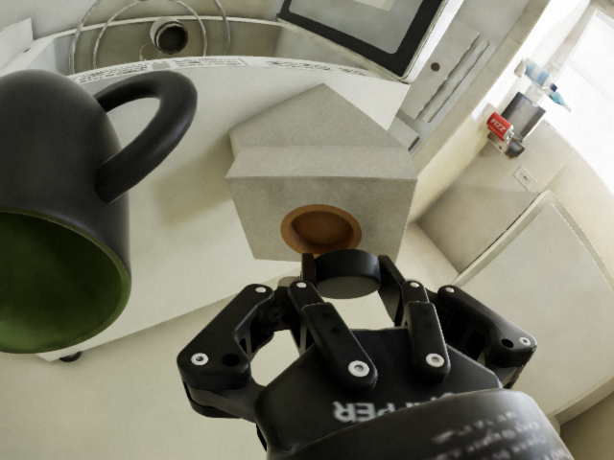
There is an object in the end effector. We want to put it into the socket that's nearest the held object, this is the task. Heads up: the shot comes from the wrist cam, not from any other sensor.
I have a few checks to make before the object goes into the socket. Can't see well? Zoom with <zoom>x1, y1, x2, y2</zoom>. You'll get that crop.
<zoom>230, 160, 420, 350</zoom>
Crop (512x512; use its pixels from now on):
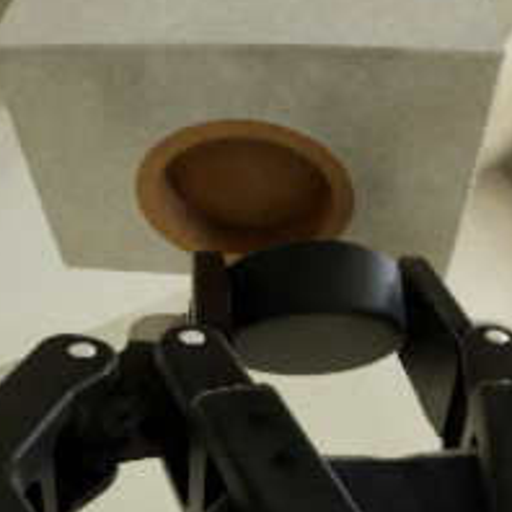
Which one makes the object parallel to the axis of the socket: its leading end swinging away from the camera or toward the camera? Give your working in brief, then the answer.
Leading end at (308, 280)
10 mm back along its center line: (310, 319)
If it were straight, that would be at (307, 316)
The difference has a component of 3.9 px away from the camera
At about 2.37 px/mm, that's 3.9 / 2.37 = 1.6 mm
Its rear end leans asin(1.6 / 10) = 9° that way, so its leading end points toward the camera
Answer: Away
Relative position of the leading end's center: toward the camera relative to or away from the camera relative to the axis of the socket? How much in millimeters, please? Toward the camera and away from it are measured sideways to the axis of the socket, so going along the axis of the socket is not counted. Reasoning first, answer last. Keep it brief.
Leading end at (308, 280), socket at (244, 201)
Gap along the axis ≈ 17.7 mm
Pushed straight in, it lands at (310, 223)
Its miss has a component of 16.9 px away from the camera
Scale that way ≈ 2.64 px/mm
Offset = 16.9 / 2.64 = 6.4 mm
Answer: Away, 6.4 mm
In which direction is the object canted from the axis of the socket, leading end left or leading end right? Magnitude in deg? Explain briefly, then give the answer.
Leading end at (308, 280)
10 mm back along its center line: (310, 319)
If it were straight, that would be at (307, 316)
The difference has a component of 4.2 px right
At about 4.36 px/mm, that's 4.2 / 4.36 = 1.0 mm
Its rear end leans asin(1.0 / 10) = 6° that way, so its leading end points left
Answer: Left, 6 deg
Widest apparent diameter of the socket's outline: 178 px
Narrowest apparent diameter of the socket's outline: 118 px
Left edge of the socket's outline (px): (156, 195)
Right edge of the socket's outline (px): (333, 207)
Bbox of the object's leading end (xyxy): [218, 236, 399, 315]
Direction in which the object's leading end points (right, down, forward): [0.02, -0.84, 0.55]
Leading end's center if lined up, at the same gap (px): (237, 259)
